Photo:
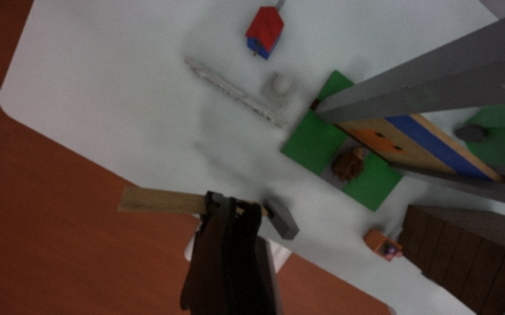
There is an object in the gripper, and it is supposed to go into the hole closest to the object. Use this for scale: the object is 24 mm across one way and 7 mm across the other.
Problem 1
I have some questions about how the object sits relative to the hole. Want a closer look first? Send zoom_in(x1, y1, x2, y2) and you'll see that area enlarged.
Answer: zoom_in(210, 190, 310, 290)
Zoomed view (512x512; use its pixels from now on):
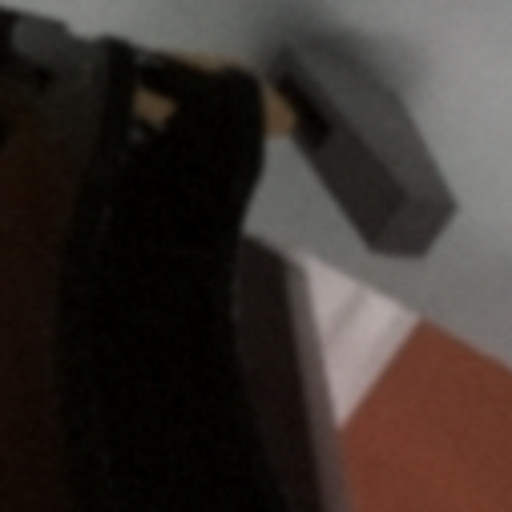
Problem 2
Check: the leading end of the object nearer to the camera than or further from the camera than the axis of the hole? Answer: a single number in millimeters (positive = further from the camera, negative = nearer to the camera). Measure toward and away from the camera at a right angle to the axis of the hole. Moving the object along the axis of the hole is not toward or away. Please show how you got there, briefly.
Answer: Leading end at (266, 97), hole at (300, 109)
Gap along the axis ≈ 21.8 mm
Pushed straight in, it lands at (319, 111)
Its miss has a component of 19.4 px nearer to the camera
Scale that way ≈ 2.61 px/mm
Offset = 19.4 / 2.61 = 7.4 mm
=> -7.4
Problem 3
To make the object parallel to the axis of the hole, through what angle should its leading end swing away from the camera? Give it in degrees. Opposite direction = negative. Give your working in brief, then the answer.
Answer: If it were straight, the object would be seen about 46° from end-on
It's seen about 45° from end-on
Its tail end leans 46 - 45 = 1° nearer to the camera, so its leading end points further from the camera
=> -1
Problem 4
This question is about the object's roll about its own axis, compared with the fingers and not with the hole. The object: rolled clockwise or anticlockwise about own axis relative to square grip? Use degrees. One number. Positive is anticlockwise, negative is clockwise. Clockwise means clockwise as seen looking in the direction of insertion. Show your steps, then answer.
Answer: Across its leading end, its midline runs from (260, 108) to (271, 86)
Square in the fingers, that would run from (260, 108) to (271, 86)
So it's rolled about 0°
=> 0
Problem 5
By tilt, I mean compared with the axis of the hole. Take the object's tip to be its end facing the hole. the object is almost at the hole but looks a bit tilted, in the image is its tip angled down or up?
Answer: its tip is angled up.
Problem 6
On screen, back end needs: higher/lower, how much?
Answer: Higher, 7°
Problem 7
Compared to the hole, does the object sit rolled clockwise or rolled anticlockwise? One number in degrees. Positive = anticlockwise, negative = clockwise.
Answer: 1
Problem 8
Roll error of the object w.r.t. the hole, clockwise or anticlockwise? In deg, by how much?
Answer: Anticlockwise, 1°
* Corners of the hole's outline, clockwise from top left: (286, 68), (333, 128), (315, 154), (270, 91)
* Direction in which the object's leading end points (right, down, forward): [0.75, 0.27, 0.60]
